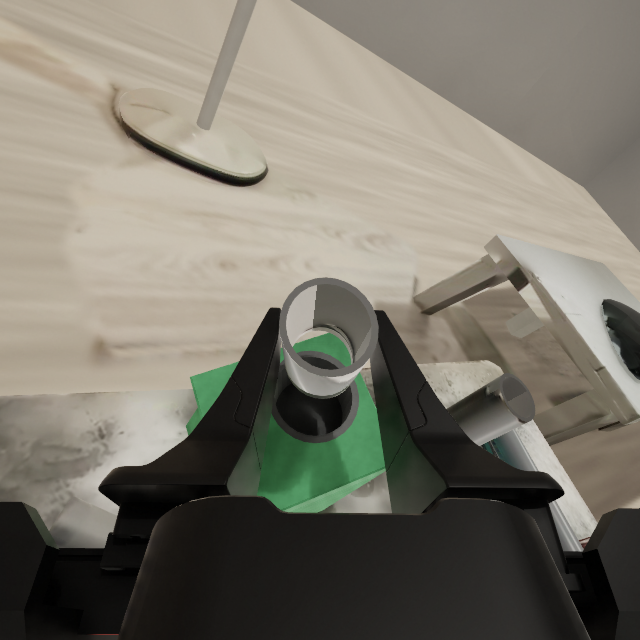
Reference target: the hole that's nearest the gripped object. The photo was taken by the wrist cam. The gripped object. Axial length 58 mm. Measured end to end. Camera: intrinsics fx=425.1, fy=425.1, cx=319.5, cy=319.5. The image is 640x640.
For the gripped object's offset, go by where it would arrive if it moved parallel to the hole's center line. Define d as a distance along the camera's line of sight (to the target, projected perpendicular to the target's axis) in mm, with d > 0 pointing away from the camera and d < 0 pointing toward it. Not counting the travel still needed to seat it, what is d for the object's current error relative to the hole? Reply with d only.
11

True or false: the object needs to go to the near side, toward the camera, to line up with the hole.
True

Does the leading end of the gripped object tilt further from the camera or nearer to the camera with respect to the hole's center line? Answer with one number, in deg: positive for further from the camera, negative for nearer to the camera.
+9.8
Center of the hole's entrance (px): (313, 394)
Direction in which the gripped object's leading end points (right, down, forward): [-0.05, 0.30, 0.95]
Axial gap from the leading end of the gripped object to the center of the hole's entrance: 16 mm
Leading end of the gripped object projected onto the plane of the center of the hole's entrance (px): (317, 373)
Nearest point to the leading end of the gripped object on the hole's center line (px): (315, 384)
